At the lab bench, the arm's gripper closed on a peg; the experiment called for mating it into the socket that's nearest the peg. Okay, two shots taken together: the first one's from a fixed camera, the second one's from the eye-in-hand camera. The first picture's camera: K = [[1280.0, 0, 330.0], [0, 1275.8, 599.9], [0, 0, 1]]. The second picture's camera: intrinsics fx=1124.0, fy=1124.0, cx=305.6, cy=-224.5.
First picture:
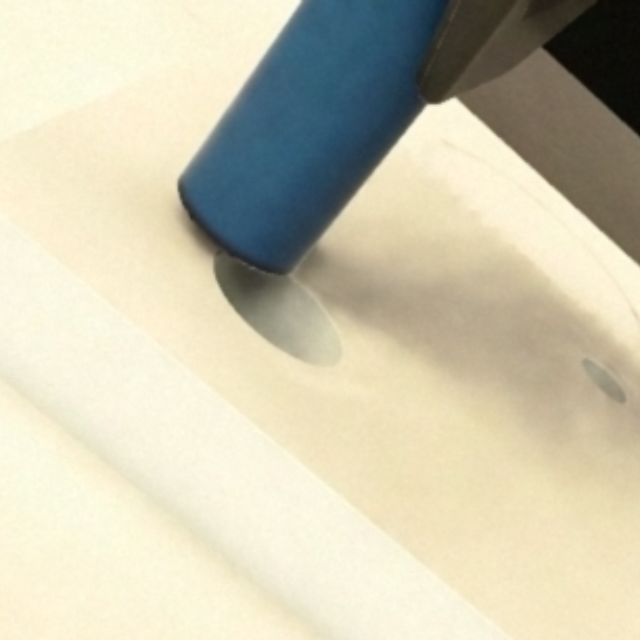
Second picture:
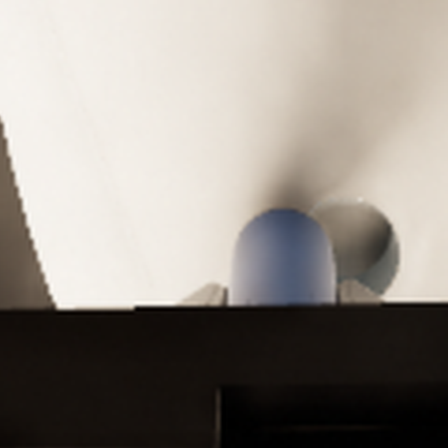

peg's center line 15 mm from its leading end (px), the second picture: (281, 295)
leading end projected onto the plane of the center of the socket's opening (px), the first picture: (225, 240)
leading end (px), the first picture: (236, 225)
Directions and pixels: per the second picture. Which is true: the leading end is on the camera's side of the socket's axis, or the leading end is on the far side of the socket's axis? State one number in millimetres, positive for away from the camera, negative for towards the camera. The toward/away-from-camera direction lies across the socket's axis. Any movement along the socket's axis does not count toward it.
-0.5
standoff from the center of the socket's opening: 2.2 mm
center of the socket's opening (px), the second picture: (345, 253)
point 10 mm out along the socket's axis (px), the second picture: (348, 276)
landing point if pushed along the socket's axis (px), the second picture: (282, 253)
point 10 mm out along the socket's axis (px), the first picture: (336, 238)
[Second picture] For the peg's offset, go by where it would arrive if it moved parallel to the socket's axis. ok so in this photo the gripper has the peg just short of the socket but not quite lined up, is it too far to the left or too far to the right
too far to the left
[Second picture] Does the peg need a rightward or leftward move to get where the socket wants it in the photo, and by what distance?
Rightward, 10.0 mm
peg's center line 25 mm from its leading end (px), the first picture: (377, 36)
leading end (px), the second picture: (282, 258)
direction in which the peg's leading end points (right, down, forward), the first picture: [-0.60, 0.59, 0.54]
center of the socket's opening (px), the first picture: (281, 306)
